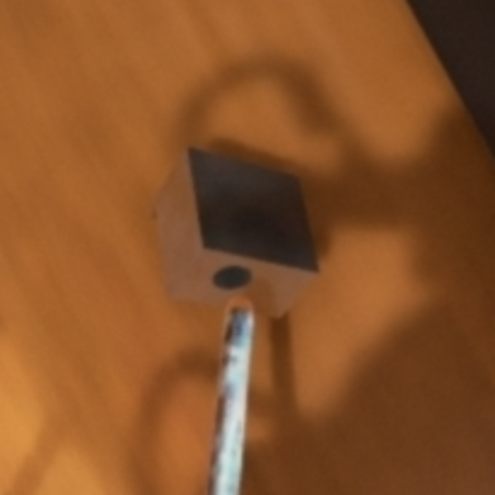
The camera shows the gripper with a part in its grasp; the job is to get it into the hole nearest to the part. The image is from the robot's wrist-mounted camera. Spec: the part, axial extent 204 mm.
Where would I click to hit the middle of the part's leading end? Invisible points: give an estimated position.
(239, 303)
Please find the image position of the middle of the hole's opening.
(232, 277)
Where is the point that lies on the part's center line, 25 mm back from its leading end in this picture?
(237, 388)
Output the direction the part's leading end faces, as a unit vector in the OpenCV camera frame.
[0.01, -0.82, 0.57]
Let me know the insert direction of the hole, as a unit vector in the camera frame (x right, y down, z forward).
[-0.16, -0.85, 0.49]
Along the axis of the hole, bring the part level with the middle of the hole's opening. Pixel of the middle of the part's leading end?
(229, 244)
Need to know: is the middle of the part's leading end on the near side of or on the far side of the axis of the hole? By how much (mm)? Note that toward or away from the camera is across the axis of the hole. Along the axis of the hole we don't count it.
13.6 mm to the near side
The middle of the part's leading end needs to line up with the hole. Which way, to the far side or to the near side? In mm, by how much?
13.6 mm to the far side
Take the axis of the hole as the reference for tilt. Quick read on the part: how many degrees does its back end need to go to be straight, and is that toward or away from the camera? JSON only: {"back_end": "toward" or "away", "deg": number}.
{"back_end": "away", "deg": 6}
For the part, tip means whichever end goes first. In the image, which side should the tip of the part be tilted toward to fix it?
Left
